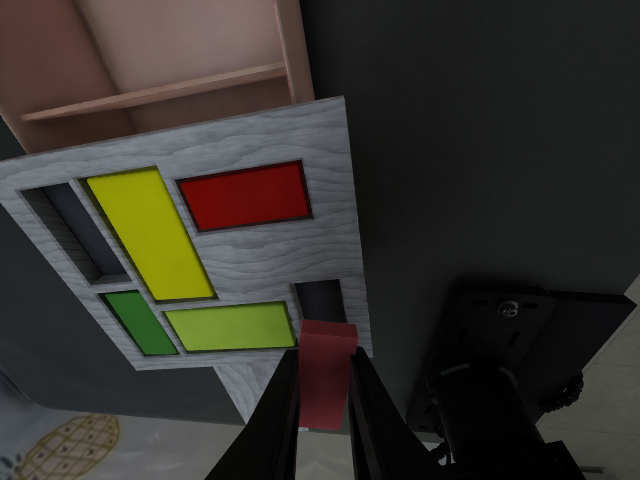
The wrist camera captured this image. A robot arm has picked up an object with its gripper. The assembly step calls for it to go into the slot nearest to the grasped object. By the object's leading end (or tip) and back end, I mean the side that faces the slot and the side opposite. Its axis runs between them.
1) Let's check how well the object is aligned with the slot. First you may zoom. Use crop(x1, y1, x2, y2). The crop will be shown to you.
crop(210, 190, 460, 440)
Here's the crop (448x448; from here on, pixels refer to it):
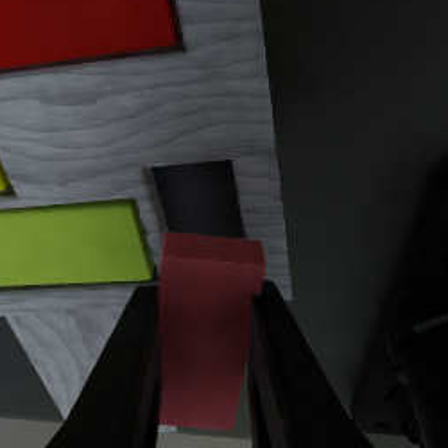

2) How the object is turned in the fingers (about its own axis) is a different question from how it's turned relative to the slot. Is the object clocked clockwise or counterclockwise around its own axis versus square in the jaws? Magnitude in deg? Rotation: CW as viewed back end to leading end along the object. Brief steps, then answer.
Across its leading end, its midline runs from (154,316) to (245,324)
Square in the fingers, that would run from (154,320) to (246,320)
So it's rolled about 7° clockwise
=> 7 deg clockwise

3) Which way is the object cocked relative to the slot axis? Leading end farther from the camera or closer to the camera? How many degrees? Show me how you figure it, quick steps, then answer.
If it were straight, the object would be seen about 56° from end-on
It's seen about 45° from end-on
Its back end leans 56 - 45 = 11° closer to the camera, so its leading end points farther from the camera
=> 11 deg farther

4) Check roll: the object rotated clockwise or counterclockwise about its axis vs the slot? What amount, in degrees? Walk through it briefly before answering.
Across its leading end, its midline runs from (154,316) to (245,324)
Matched to the slot, that would run from (155,326) to (246,314)
So it's rolled about 16° clockwise
=> 16 deg clockwise

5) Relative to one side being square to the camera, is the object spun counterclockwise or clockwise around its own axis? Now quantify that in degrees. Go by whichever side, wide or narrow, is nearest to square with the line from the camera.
7 deg clockwise

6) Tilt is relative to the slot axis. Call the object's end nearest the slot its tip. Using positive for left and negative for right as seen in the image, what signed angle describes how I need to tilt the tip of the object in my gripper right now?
-3°

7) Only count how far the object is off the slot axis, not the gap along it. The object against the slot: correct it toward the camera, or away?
away

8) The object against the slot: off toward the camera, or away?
toward the camera
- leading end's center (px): (200,320)
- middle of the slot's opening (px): (201,235)
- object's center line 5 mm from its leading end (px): (200,340)
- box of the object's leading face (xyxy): [146, 229, 262, 399]
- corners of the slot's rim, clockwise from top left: (138,168), (232,159), (255,291), (176,295)
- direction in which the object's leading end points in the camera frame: [0.00, -0.34, 0.94]
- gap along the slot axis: 25.0 mm
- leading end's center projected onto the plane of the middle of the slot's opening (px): (205,229)
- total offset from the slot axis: 2.2 mm
